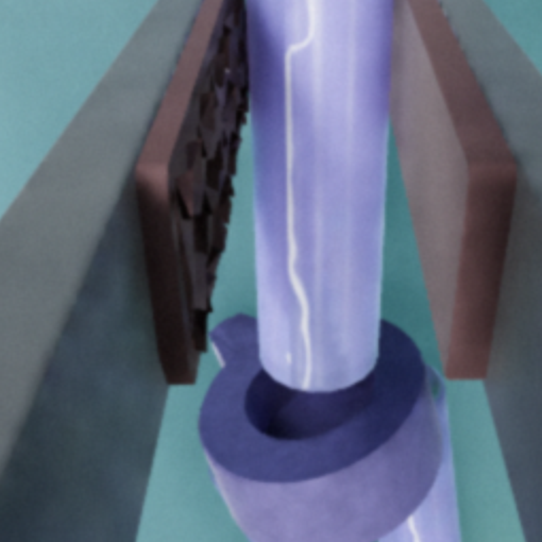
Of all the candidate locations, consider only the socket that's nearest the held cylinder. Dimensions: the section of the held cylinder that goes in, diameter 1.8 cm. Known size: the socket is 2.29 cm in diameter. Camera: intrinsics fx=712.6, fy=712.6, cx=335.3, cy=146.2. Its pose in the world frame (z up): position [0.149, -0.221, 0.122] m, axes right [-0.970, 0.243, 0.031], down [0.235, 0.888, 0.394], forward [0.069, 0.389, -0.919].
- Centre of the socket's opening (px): (309, 385)
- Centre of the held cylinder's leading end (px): (318, 355)
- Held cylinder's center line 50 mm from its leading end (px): (320, 38)
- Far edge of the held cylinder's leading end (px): (306, 319)
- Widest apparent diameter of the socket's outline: 138 px
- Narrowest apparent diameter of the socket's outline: 91 px
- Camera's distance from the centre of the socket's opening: 12.8 cm
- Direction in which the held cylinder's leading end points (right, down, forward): [-0.02, 0.92, 0.40]
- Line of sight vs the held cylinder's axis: 50°
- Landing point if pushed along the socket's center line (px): (336, 409)

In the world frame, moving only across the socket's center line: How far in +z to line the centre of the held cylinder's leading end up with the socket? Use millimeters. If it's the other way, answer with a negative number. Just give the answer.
-6.7

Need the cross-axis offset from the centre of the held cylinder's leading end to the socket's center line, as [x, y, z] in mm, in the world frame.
[4.4, 0.0, -6.7]

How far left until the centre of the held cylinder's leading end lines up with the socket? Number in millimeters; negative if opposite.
2.9

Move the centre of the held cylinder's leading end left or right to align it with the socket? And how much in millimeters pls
Left, 2.9 mm

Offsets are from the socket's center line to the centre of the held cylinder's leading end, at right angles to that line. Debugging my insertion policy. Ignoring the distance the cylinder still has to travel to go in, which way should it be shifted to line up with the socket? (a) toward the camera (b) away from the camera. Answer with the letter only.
b

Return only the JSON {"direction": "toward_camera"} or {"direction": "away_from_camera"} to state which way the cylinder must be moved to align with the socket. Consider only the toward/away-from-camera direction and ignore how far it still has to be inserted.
{"direction": "away_from_camera"}

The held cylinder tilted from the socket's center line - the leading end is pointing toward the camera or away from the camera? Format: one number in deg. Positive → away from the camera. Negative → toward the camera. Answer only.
4

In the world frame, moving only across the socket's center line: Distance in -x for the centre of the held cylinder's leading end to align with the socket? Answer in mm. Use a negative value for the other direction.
-4.4
